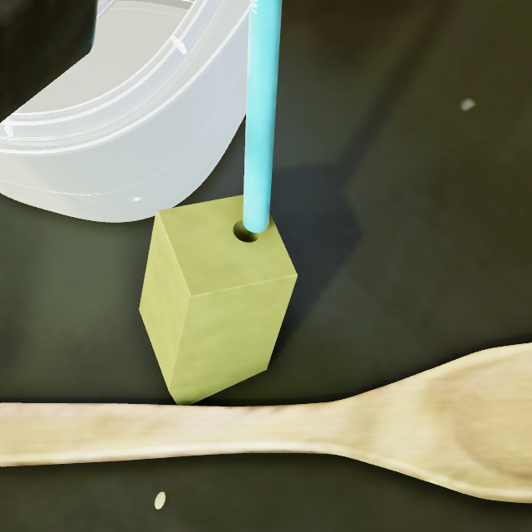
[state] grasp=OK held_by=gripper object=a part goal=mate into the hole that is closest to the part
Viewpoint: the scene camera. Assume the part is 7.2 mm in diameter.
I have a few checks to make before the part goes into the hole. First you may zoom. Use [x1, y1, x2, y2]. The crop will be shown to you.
[190, 160, 290, 260]
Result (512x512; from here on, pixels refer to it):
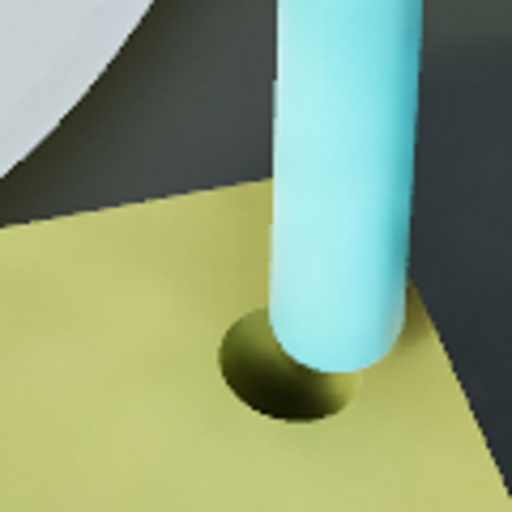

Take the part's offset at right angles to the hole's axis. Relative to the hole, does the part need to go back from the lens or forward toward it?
Forward toward the lens, 1.6 mm.

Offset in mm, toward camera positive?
-1.6 mm

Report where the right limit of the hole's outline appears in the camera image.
(361,382)

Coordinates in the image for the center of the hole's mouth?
(290,363)

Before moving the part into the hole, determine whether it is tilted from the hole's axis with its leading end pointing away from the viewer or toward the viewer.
Away

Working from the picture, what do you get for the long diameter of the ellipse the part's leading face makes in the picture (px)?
134 px

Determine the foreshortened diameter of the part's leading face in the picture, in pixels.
110 px

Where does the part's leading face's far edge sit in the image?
(350,271)

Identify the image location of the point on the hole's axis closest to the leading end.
(297,339)

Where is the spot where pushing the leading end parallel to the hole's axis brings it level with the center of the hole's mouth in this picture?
(329,349)

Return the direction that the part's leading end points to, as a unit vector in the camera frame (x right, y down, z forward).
[-0.03, 0.52, 0.85]

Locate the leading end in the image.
(336,324)

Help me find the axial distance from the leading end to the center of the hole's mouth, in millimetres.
2.2 mm

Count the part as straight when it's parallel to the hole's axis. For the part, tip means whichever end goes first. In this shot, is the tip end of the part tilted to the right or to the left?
It's tilted to the right.
